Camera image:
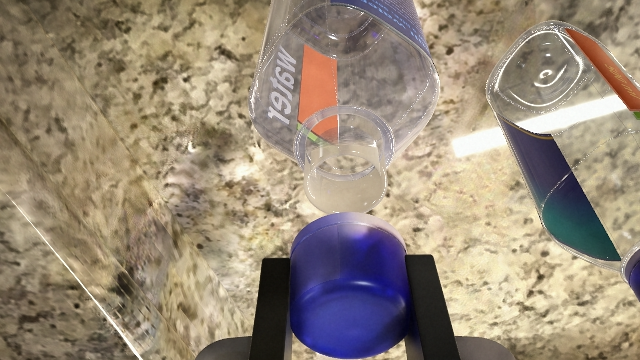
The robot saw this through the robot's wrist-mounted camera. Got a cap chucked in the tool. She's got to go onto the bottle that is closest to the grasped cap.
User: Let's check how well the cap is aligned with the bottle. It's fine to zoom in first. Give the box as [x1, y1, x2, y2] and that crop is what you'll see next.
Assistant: [170, 70, 440, 340]
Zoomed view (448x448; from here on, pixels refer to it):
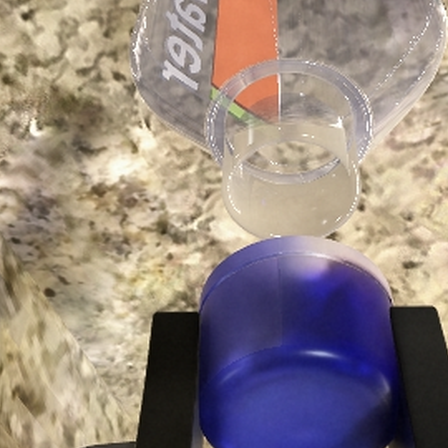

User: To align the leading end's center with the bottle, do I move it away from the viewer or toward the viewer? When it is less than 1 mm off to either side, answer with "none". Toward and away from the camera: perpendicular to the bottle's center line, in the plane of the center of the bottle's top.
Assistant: Toward

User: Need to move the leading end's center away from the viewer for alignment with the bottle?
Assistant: No

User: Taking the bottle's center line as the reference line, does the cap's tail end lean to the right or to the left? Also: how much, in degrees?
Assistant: Right, 1°

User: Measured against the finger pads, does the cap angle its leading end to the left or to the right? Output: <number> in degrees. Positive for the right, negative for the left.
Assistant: 0

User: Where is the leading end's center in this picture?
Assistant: x=295, y=307

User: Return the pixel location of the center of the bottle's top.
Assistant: x=291, y=190

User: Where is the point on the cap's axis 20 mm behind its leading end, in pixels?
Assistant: x=300, y=406

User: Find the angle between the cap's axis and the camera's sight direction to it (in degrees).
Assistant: 45°

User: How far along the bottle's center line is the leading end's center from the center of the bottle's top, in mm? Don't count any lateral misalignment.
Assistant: 26.9 mm
